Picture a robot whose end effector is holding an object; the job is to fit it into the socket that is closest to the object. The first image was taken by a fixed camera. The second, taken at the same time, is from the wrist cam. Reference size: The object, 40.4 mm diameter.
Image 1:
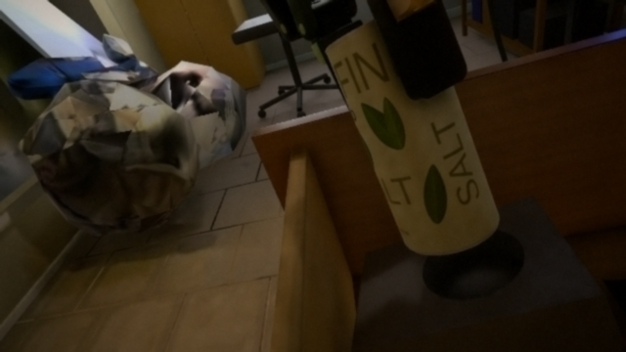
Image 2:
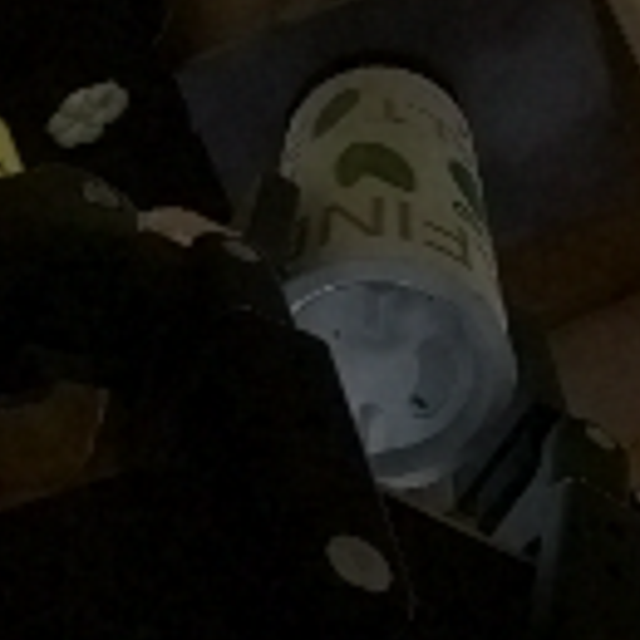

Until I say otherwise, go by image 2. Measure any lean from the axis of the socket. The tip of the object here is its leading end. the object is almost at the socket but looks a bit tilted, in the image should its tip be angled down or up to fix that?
its tip should be angled down.
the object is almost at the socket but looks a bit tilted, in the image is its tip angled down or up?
its tip is angled up.
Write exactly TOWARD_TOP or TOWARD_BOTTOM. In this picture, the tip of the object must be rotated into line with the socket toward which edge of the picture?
TOWARD_BOTTOM
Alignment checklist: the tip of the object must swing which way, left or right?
left
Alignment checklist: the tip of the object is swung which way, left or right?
right
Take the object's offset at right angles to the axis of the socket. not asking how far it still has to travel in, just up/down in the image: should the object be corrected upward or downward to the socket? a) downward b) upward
a
